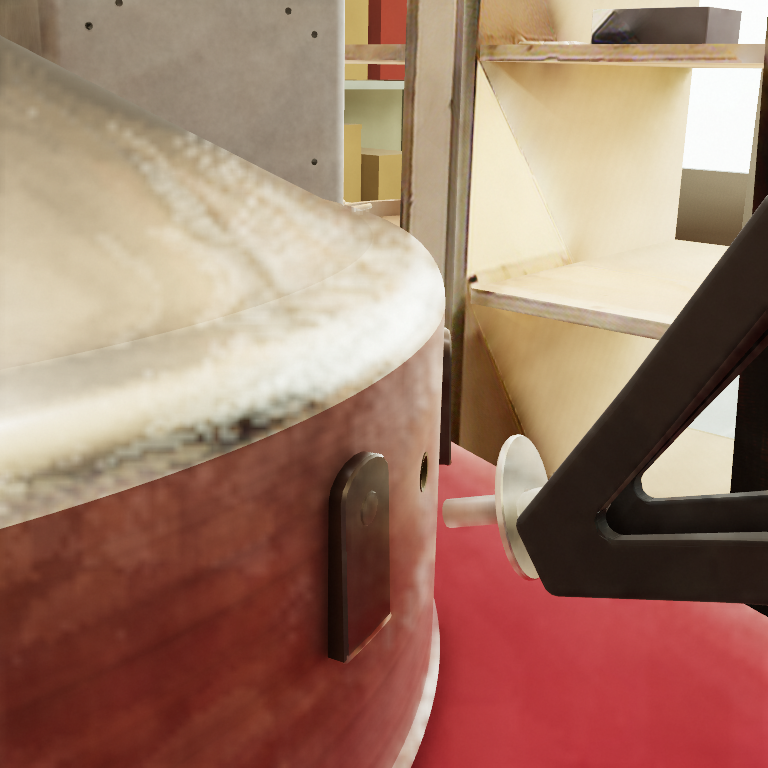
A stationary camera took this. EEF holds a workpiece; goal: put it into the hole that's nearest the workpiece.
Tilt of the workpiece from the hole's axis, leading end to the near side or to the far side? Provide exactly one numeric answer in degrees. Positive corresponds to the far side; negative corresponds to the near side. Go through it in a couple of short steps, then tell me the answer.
If it were straight, the workpiece would be seen about 83° from end-on
It's seen about 66° from end-on
Its tail end leans 83 - 66 = 17° to the near side, so its leading end points to the far side
So: 17
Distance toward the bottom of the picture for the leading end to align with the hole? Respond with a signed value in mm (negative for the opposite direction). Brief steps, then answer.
Leading end at (448, 513), hole at (425, 472)
Gap along the axis ≈ 5.1 mm
Pushed straight in, it lands at (422, 510)
Its miss has a component of 38.6 px toward the bottom of the picture
Scale that way ≈ 5.14 px/mm
Offset = 38.6 / 5.14 = 7.5 mm
So: -7.5
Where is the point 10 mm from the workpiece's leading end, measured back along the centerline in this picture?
(496, 509)
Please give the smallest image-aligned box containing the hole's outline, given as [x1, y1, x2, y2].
[422, 456, 428, 488]
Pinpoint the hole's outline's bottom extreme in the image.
(423, 488)
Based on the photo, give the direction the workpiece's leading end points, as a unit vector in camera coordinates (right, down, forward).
[-0.88, 0.14, 0.45]
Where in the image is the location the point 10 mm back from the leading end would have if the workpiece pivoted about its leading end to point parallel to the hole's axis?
(499, 519)
